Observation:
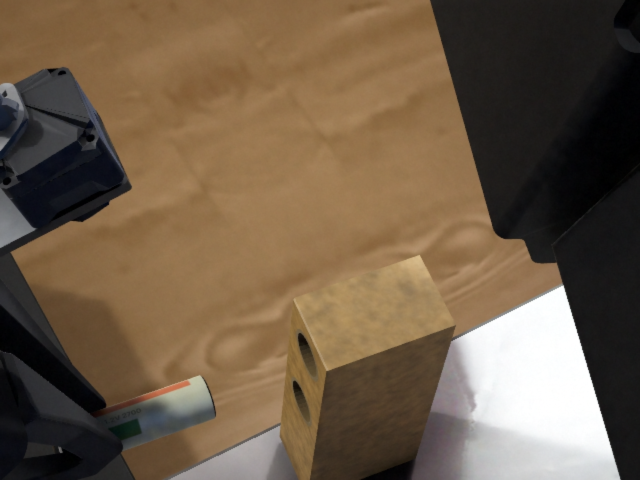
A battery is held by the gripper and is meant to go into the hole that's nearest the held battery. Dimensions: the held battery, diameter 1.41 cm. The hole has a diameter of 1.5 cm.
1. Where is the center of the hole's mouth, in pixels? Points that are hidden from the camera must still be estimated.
[307, 355]
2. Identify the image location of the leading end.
[209, 396]
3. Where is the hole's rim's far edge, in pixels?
[302, 357]
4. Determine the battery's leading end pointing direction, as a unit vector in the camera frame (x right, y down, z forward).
[0.92, -0.30, 0.27]
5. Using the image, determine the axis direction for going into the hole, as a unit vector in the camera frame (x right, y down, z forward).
[0.92, -0.31, 0.25]
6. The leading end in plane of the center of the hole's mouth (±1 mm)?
No
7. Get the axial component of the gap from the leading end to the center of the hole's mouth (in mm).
34.2
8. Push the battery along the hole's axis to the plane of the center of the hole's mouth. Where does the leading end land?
[310, 360]
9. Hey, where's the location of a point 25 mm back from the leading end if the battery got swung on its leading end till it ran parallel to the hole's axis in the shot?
[132, 423]
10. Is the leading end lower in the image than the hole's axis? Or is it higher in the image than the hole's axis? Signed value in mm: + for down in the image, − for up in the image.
1.9
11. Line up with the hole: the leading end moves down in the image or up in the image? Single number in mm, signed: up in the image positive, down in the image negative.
1.9
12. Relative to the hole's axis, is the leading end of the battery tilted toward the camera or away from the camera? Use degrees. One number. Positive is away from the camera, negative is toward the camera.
1
